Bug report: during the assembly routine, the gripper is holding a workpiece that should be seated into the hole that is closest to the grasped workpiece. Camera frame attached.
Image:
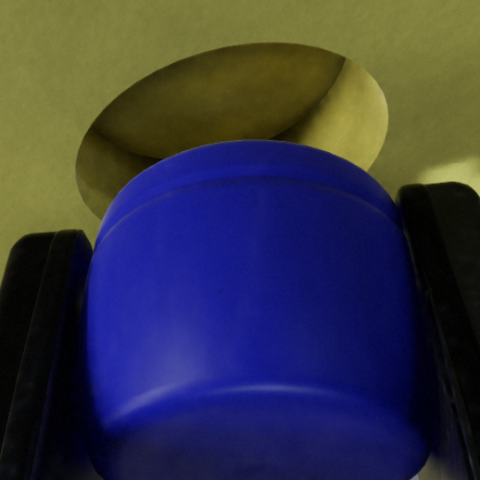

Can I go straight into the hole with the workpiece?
Not yet. Tilt the workpiece's tail end 10.0 deg right and 7.5 deg away from the camera, pivoting on its leading end. Then slide it straight in.
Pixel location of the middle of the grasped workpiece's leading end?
(249, 234)
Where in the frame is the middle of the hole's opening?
(235, 160)
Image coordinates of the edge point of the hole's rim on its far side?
(255, 237)
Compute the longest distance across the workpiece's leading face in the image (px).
296 px
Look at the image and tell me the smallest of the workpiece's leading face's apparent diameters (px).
181 px
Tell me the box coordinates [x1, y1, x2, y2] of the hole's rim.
[75, 43, 388, 246]
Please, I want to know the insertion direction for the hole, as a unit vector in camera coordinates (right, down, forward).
[-0.19, -0.78, 0.59]
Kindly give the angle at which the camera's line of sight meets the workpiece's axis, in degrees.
52.7 deg
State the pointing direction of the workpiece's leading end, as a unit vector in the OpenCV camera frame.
[0.00, -0.73, 0.68]
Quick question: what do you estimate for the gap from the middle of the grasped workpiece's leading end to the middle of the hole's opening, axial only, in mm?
9.7 mm
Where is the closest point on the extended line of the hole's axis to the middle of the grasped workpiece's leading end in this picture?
(255, 234)
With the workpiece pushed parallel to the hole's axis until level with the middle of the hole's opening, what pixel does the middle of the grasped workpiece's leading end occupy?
(229, 160)
